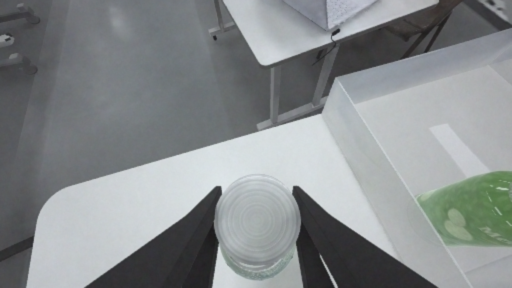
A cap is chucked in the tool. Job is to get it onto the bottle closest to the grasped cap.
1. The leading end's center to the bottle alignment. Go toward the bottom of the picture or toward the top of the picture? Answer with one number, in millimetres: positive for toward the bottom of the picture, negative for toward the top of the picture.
7.6
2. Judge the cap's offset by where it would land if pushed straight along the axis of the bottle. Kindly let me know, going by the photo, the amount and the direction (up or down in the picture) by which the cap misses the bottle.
Up, 7.6 mm
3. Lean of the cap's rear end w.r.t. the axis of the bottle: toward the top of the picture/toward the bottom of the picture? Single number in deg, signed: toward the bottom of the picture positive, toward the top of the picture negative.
21.5
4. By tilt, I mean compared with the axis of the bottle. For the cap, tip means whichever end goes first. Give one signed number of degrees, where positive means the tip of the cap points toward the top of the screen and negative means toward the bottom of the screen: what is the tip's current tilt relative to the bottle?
21.5
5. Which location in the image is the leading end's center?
(257, 213)
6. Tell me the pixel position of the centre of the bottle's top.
(254, 231)
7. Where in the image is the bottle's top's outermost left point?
(222, 231)
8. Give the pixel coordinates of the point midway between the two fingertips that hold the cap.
(257, 194)
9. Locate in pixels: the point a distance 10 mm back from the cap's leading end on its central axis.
(257, 219)
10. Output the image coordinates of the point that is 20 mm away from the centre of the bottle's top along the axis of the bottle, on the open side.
(251, 228)
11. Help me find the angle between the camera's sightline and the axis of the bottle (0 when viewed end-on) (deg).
5.0°
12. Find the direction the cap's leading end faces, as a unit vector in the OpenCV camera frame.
[0.03, 0.08, 1.00]
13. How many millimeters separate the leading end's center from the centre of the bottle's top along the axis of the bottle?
Hard to tell from nearly end-on: roughly 12 to 25 mm. A look from the side would settle it.
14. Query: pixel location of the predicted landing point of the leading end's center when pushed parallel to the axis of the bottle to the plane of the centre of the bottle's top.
(258, 217)
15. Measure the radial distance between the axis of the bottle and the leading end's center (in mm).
8.1 mm
